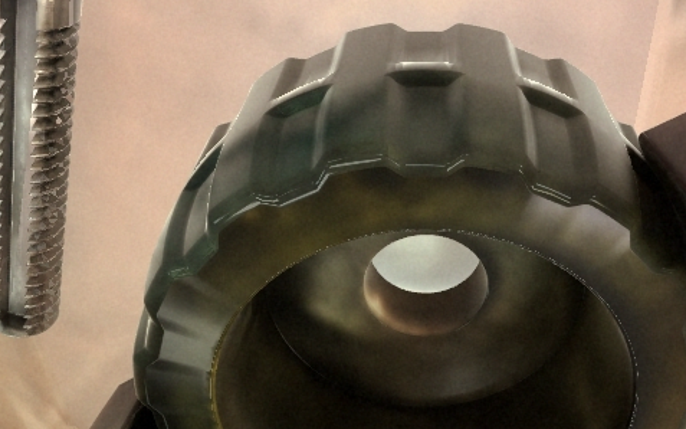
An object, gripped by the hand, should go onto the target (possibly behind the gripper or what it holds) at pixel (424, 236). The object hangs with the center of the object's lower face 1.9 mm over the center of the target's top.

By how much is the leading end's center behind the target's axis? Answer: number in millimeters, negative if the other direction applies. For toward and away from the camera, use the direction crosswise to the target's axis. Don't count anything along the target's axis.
-0.4

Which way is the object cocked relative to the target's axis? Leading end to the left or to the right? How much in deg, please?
left, 3°

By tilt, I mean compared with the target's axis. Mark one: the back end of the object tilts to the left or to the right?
right

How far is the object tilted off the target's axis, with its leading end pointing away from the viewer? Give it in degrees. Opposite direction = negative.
1

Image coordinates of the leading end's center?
(425, 242)

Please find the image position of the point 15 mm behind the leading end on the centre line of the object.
(425, 314)

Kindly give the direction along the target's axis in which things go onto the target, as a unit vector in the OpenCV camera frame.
[0.03, -0.49, 0.87]

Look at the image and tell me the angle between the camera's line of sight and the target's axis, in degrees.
34°

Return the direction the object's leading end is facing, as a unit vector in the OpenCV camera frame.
[-0.02, -0.49, 0.87]

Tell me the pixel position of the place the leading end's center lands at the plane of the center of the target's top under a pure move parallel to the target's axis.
(426, 234)
